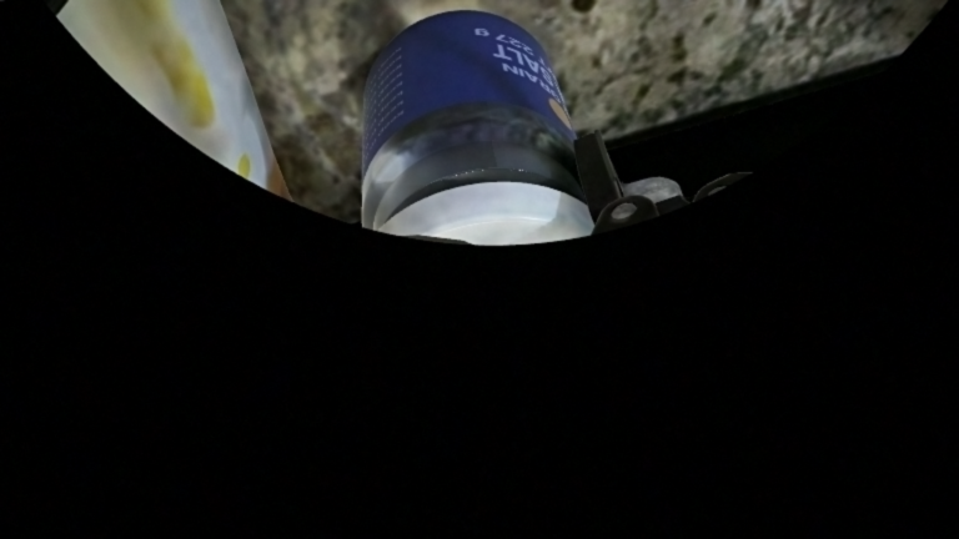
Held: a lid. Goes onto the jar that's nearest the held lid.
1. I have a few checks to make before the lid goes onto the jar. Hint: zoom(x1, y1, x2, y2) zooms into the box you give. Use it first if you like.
zoom(320, 70, 730, 480)
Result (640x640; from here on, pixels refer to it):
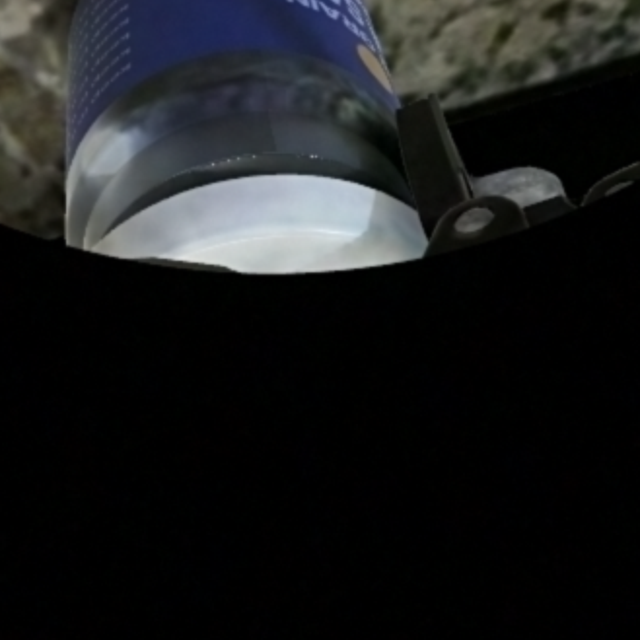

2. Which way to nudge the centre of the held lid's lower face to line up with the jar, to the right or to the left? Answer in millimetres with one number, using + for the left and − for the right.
-0.4

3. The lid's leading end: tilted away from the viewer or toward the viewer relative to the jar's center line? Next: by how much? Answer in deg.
Toward, 4°

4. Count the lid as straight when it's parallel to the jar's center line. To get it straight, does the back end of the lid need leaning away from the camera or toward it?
Toward the camera

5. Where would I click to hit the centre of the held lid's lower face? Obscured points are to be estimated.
(263, 327)

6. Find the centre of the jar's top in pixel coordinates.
(260, 298)

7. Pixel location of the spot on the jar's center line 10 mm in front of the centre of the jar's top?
(267, 340)

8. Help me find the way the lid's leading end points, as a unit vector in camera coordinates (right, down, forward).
[-0.11, -0.73, 0.67]

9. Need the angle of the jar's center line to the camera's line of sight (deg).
43°

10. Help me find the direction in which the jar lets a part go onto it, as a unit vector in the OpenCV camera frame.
[-0.11, -0.68, 0.72]

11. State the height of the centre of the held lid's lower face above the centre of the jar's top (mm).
6.3 mm

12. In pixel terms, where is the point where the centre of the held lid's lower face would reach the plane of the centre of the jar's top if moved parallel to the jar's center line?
(258, 301)

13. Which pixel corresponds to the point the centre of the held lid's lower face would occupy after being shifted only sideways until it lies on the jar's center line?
(264, 324)
